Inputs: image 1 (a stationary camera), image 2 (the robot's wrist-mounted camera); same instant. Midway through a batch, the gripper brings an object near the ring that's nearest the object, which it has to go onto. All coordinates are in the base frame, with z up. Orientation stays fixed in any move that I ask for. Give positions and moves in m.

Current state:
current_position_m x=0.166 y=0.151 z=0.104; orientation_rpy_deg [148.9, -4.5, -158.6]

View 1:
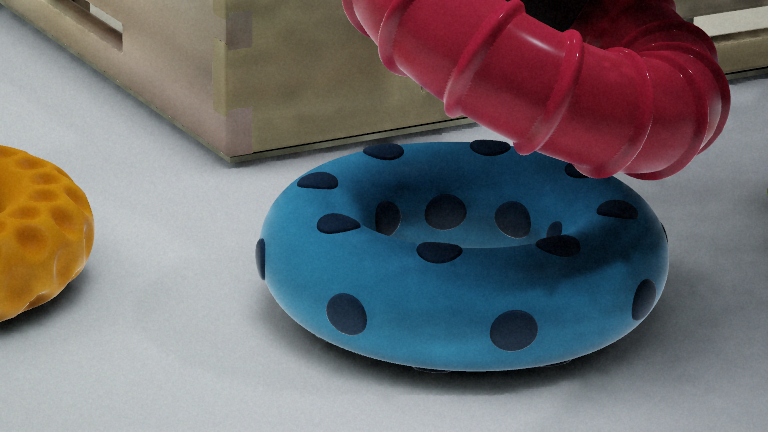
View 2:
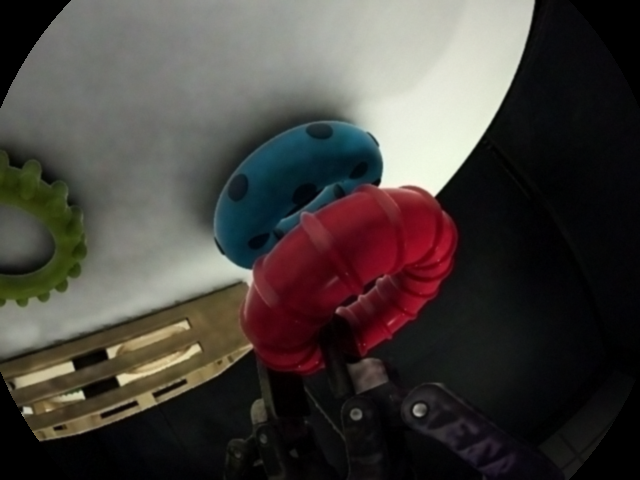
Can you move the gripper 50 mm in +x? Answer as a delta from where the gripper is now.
x=0.050 y=0.000 z=0.000
